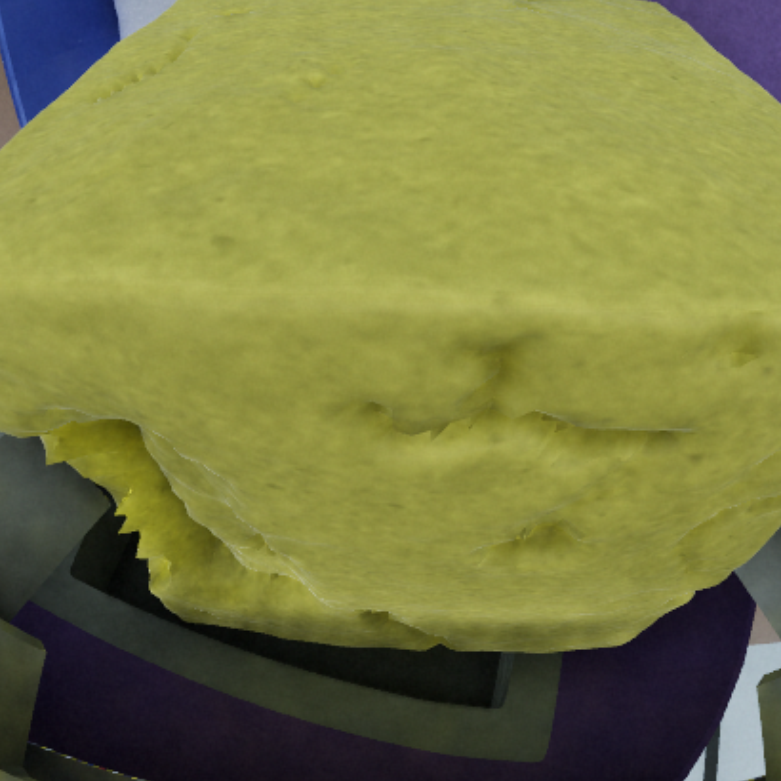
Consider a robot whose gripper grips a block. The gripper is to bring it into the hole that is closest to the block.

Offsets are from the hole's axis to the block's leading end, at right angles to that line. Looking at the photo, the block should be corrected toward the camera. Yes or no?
No

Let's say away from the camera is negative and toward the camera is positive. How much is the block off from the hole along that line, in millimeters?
+2.1 mm

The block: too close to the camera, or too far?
Too close

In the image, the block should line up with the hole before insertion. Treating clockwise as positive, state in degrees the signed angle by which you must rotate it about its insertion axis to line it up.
+10°

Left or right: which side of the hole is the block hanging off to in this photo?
right
